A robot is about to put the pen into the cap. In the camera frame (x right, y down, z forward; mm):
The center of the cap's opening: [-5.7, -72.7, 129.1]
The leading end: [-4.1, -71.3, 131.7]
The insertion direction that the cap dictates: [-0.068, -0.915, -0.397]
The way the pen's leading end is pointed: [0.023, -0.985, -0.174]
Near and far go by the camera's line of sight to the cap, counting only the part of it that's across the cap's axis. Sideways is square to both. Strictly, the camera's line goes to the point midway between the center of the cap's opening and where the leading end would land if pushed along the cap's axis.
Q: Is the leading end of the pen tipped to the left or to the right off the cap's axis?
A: Right
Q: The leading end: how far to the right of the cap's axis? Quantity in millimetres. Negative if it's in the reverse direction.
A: 2
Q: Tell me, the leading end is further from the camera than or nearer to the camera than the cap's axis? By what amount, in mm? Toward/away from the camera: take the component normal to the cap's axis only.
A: Further, 2 mm
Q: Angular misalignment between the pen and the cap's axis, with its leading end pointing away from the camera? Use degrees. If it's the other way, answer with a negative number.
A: 13
